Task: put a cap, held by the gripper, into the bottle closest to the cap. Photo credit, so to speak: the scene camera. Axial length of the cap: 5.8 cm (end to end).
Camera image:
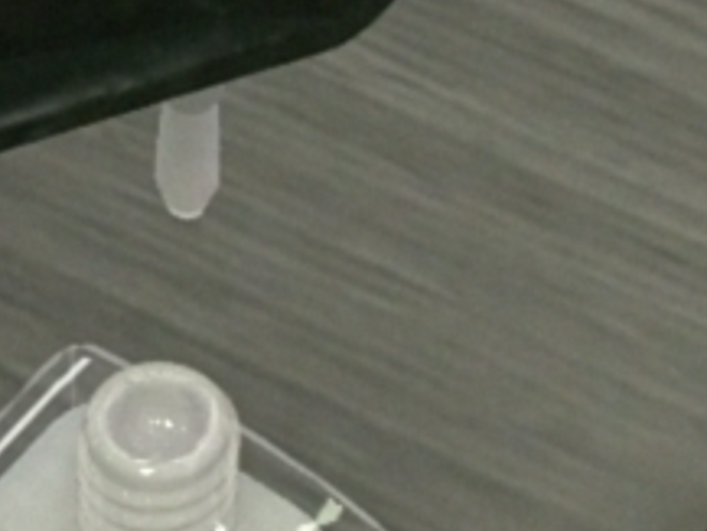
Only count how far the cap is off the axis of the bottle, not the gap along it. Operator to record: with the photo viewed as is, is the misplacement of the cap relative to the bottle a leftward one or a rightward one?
Rightward
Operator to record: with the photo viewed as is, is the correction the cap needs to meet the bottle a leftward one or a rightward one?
Leftward
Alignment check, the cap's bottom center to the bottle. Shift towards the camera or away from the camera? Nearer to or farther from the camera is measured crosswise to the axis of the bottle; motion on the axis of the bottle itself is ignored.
towards
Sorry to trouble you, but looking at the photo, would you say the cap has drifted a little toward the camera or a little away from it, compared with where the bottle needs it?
away
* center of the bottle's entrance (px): (158, 416)
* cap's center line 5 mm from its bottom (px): (187, 159)
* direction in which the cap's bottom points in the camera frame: [0.04, 0.55, 0.84]
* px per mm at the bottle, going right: 13.9
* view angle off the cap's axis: 39 degrees
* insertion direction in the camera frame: [0.05, 0.56, 0.83]
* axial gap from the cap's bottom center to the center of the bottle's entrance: 18.3 mm
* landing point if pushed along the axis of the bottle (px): (180, 367)
